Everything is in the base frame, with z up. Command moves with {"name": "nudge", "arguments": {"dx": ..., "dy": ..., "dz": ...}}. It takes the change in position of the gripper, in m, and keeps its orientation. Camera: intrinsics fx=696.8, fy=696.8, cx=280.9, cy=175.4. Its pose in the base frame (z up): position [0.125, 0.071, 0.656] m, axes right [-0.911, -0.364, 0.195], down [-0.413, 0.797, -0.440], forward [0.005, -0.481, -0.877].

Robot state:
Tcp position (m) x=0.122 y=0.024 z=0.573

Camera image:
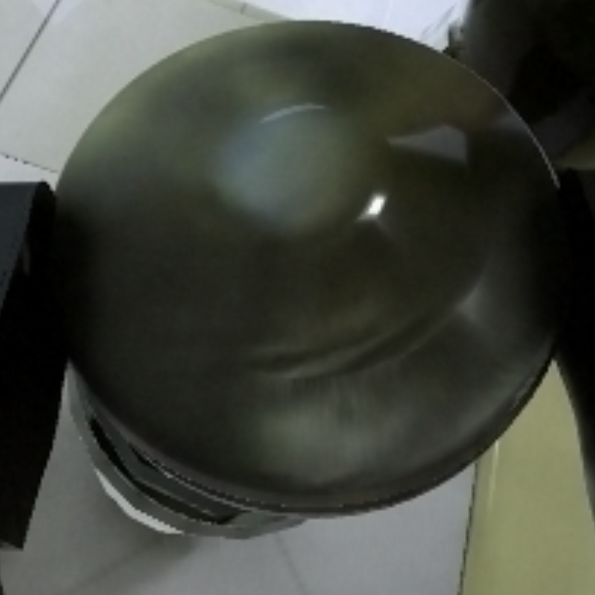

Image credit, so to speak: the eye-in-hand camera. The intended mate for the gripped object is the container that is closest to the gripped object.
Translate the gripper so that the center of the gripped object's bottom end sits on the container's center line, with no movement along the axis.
{"name": "nudge", "arguments": {"dx": 0.001, "dy": 0.003, "dz": 0.000}}
